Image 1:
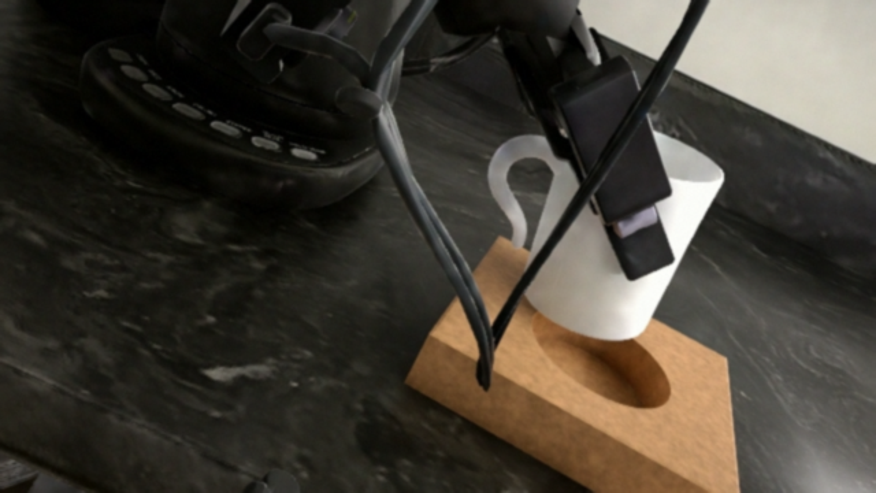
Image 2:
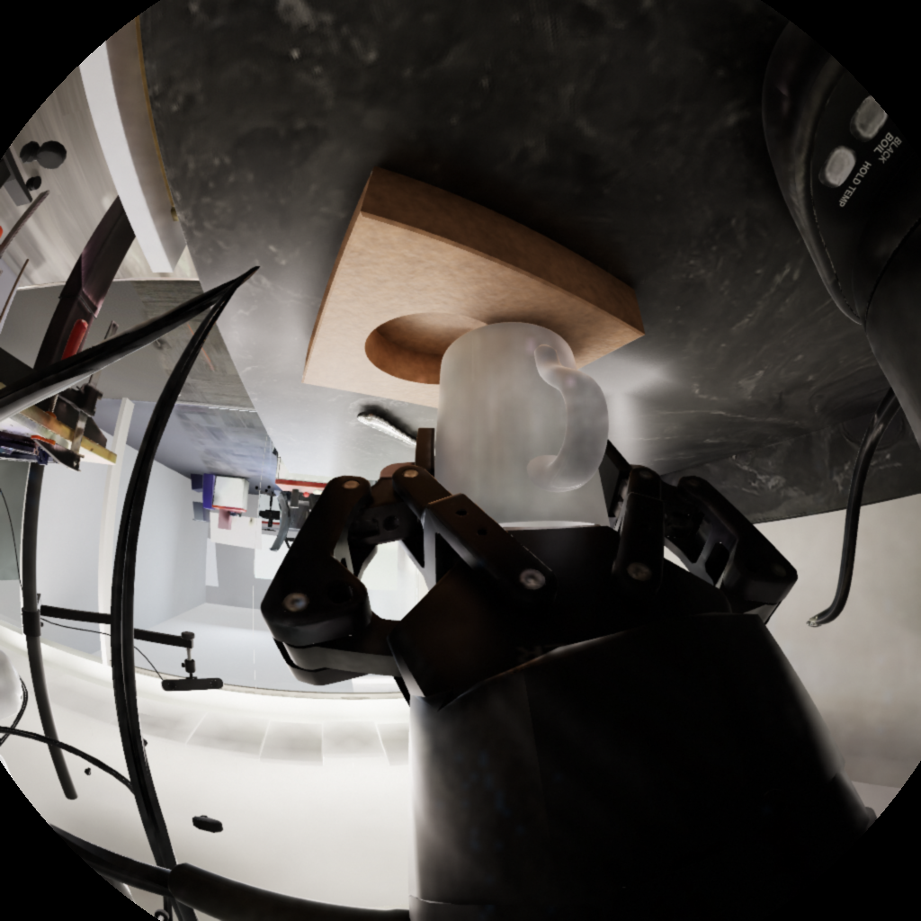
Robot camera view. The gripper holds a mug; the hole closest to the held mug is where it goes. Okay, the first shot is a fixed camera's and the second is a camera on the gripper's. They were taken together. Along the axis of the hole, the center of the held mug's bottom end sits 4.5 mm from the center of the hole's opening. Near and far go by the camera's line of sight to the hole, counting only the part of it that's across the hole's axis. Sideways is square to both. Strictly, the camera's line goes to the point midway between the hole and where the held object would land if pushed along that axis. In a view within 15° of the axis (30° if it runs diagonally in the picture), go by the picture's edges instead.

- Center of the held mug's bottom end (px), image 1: (582, 303)
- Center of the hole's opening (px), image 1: (601, 353)
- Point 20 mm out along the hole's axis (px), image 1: (622, 320)
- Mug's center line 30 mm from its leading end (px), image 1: (603, 251)
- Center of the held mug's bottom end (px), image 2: (507, 363)
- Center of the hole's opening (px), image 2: (437, 354)
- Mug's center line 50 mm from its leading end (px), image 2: (514, 459)
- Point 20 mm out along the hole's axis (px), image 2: (435, 391)
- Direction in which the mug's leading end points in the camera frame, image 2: [-0.01, -0.93, 0.37]
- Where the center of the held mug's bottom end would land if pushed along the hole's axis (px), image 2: (507, 355)
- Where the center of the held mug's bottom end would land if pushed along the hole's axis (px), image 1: (578, 310)

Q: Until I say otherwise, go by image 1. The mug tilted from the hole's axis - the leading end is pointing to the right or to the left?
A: Right

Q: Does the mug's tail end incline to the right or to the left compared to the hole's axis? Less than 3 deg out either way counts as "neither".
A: Left

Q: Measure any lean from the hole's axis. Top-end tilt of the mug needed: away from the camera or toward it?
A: The top end needs tilting 4° away from the camera.

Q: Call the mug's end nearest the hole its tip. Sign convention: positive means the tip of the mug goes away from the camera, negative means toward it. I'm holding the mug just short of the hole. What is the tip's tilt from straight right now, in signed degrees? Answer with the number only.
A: 4

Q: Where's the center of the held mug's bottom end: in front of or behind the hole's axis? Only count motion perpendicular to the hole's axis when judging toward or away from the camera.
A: Behind

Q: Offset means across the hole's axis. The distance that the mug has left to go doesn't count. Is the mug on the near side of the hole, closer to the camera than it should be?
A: No

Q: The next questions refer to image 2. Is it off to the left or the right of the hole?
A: right
